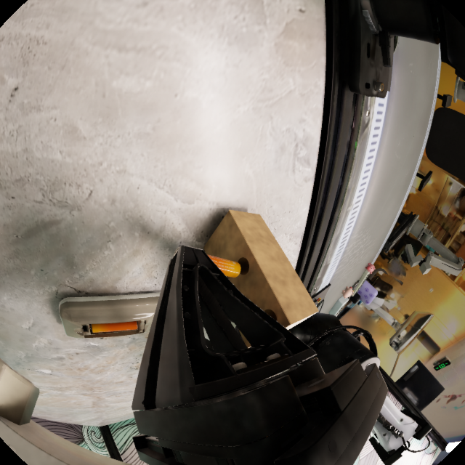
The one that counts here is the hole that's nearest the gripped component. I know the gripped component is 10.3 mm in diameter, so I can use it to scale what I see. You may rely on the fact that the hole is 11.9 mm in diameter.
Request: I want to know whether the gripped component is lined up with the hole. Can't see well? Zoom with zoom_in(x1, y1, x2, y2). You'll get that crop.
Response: zoom_in(180, 220, 280, 320)
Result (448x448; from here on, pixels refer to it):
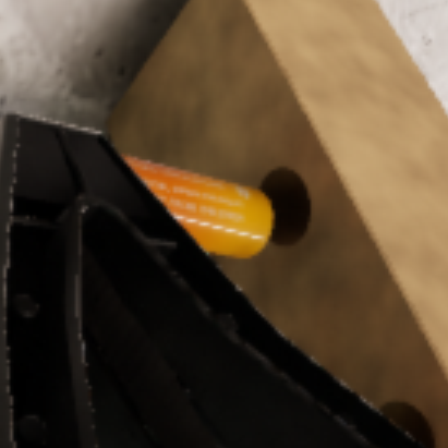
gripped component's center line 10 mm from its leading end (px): [198, 212]
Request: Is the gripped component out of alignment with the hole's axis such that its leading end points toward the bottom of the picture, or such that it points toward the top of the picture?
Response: down
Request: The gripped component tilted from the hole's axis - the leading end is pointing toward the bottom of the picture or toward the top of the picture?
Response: down
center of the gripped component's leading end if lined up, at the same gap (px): [252, 209]
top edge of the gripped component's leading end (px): [254, 189]
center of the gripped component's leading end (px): [251, 224]
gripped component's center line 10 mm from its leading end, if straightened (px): [196, 228]
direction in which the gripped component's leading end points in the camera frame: [0.74, 0.27, 0.61]
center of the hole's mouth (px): [283, 207]
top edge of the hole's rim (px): [280, 167]
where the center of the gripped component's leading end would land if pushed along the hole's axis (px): [282, 221]
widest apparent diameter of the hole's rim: 79 px
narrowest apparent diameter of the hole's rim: 53 px
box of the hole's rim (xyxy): [257, 167, 310, 246]
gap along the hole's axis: 6.0 mm
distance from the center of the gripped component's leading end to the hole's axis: 2.2 mm
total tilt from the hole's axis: 13°
